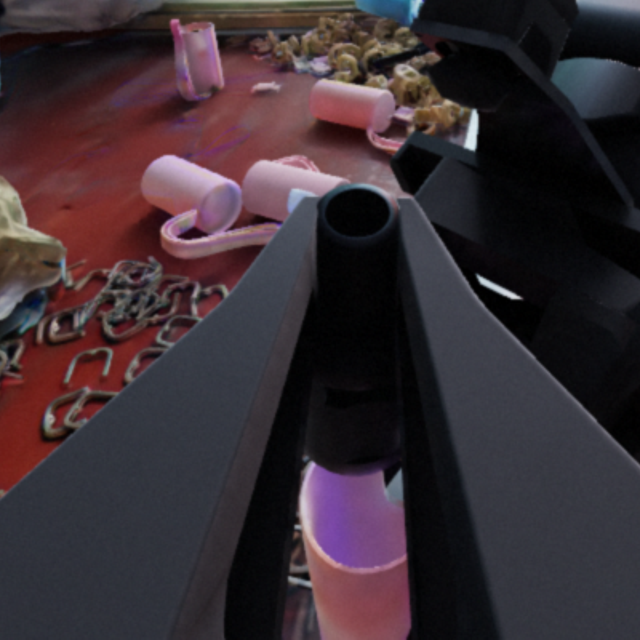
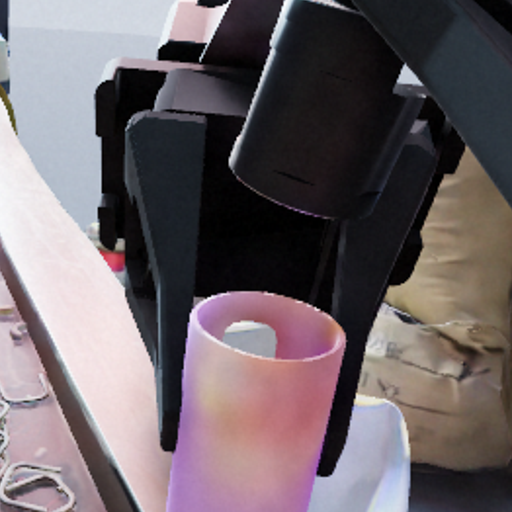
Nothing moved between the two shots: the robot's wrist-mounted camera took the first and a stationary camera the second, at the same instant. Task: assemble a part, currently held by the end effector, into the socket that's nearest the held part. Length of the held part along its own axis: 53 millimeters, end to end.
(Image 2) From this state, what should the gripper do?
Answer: Tilt the part's tail end 12 degrees left and 2 degrees farther from the camera, pivoting on its leading end. Move the part 1 mm left and 1 mm farther from the camera. Then slide it straight in.
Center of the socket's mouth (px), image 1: [368, 493]
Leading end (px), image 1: [356, 402]
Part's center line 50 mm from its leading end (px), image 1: [357, 224]
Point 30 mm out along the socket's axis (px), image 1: [355, 390]
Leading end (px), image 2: [298, 187]
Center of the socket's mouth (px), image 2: [267, 323]
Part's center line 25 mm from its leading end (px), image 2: [353, 52]
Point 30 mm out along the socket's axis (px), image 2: [292, 179]
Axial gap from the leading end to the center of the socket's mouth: 29 mm
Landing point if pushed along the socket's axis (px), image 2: [273, 326]
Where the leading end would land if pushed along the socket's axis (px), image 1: [368, 501]
